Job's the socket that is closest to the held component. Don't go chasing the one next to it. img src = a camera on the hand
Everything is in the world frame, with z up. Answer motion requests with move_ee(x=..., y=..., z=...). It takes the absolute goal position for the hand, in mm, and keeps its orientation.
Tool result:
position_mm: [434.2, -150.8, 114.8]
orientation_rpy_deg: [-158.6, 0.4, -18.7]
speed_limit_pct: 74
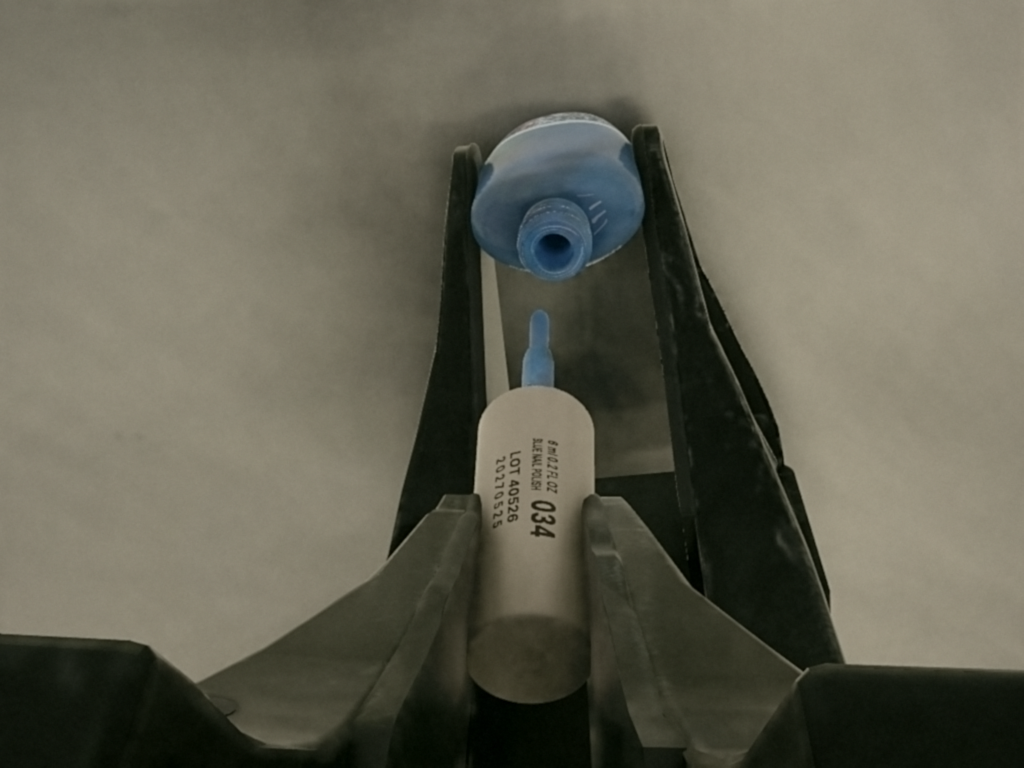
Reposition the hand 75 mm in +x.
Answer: move_ee(x=509.2, y=-150.8, z=114.8)
